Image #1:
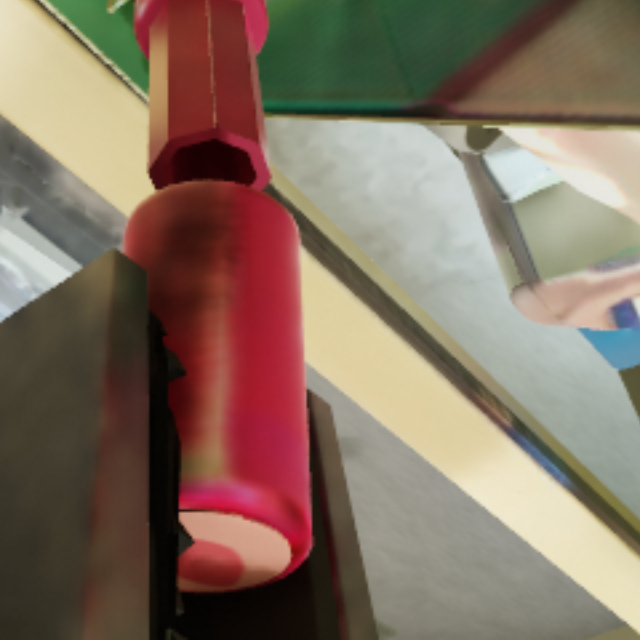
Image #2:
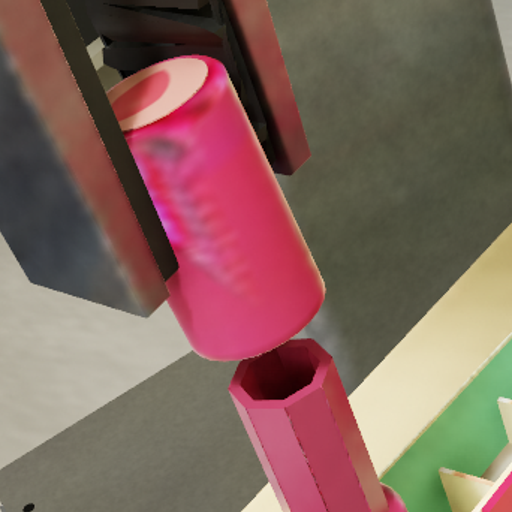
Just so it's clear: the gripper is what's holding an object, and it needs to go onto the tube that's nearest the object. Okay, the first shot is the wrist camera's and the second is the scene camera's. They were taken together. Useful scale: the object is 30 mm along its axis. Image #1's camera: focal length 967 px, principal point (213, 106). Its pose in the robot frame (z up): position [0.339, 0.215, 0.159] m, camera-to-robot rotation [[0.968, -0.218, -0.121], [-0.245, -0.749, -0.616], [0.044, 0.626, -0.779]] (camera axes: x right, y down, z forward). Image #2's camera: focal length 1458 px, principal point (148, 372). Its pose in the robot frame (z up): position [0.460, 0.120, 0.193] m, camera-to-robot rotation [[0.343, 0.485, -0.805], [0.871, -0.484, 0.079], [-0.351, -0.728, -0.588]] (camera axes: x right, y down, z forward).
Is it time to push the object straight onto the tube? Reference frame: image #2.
Not yet. Swing the object's back end 3.7 degrees right and 4.6 degrees to the near side, pivoting on its leading end. Then guide it straight on.
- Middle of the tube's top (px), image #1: (210, 175)
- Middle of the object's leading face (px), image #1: (211, 236)
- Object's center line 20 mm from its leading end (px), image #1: (203, 426)
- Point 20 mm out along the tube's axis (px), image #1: (219, 329)
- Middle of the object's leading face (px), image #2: (257, 315)
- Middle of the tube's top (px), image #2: (279, 373)
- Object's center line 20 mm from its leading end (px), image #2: (186, 174)
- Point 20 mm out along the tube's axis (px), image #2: (225, 242)
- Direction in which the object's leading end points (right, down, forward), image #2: [0.42, 0.75, 0.52]
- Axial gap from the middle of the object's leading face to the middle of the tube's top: 8.9 mm
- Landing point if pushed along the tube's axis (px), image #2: (280, 371)
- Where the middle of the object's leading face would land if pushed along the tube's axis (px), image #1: (208, 174)

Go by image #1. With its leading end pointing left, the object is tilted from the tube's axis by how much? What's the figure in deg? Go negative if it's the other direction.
-4.6

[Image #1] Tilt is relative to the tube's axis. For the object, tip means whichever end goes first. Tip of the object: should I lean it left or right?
Left.
